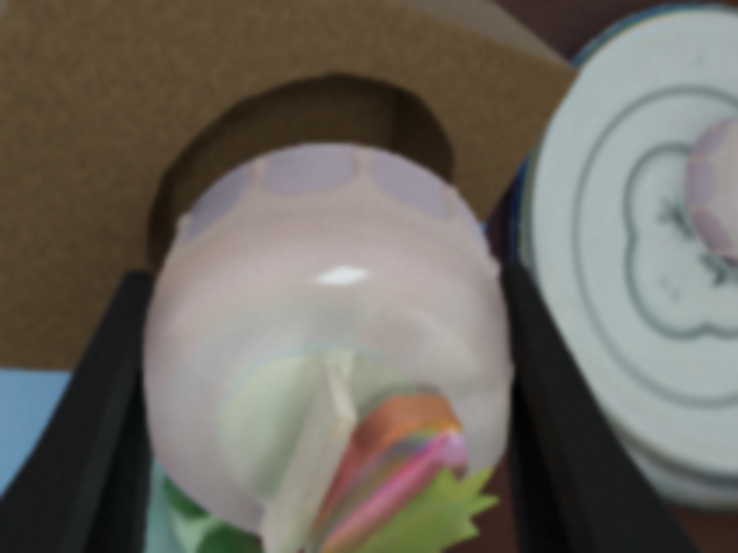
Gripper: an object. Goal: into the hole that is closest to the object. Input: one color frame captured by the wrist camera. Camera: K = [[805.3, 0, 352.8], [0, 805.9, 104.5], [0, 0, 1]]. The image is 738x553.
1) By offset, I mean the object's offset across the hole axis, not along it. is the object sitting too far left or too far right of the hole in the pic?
too far left
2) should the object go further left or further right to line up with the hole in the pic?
further right
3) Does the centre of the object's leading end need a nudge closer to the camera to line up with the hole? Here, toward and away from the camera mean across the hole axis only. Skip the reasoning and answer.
yes
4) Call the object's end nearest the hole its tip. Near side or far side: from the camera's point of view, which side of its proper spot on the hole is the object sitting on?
Far side
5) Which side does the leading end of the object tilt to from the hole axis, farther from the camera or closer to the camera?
farther
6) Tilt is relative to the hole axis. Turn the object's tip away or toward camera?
toward
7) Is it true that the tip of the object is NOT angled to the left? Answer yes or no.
yes
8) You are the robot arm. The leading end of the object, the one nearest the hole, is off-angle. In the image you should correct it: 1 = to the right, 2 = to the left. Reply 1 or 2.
2
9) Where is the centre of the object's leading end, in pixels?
[330, 288]
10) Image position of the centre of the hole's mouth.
[309, 215]
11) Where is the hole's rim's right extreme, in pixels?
[450, 140]
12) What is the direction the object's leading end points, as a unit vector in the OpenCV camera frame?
[-0.02, -0.40, 0.92]
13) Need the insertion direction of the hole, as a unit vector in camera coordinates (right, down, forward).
[-0.37, -0.51, 0.78]
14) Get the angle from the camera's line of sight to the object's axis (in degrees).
36.2
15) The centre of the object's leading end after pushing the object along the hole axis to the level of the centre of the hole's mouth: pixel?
[307, 243]
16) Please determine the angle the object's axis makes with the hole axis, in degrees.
22.7
